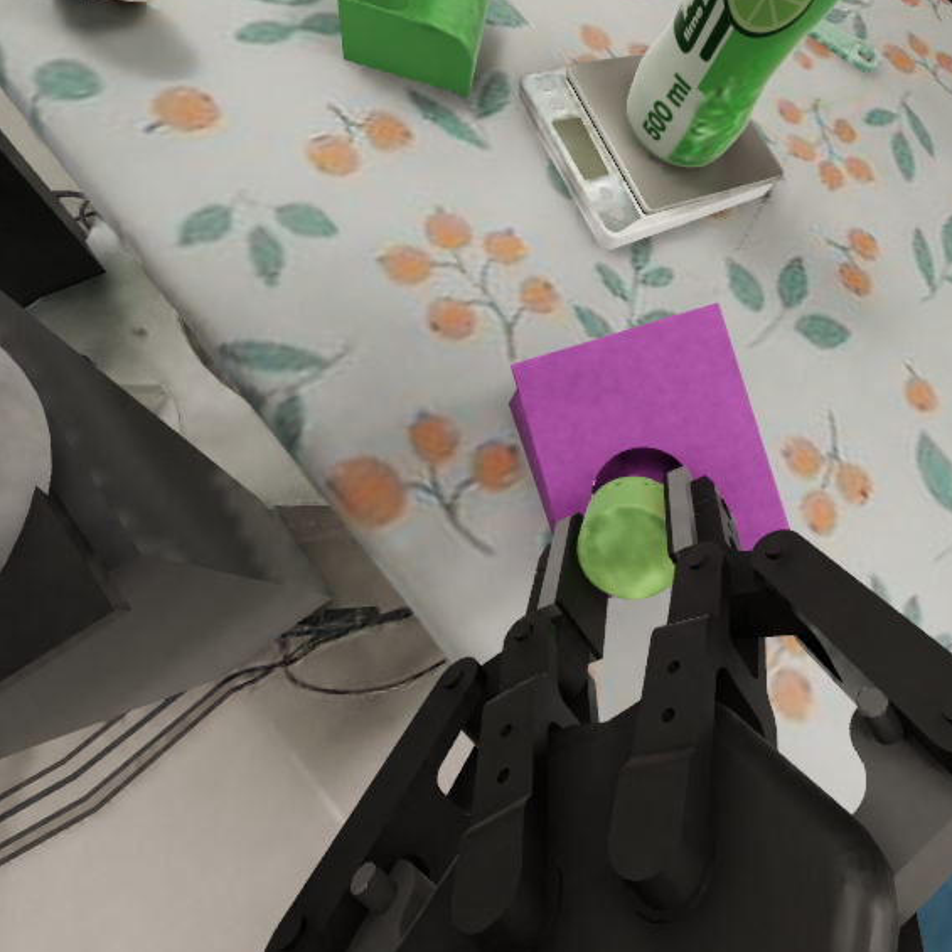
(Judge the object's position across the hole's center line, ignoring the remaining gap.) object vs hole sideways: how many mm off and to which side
2.4 mm, left
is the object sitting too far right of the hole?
no
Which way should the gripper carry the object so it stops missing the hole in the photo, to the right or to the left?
It should carry it to the right.
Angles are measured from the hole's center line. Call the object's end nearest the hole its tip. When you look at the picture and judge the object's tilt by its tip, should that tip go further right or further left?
The tip should go further left.
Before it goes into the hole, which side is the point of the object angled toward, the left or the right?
It's angled toward the right.
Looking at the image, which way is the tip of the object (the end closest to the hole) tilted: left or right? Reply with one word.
right
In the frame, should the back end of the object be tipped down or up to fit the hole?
up
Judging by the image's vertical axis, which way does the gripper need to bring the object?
Up
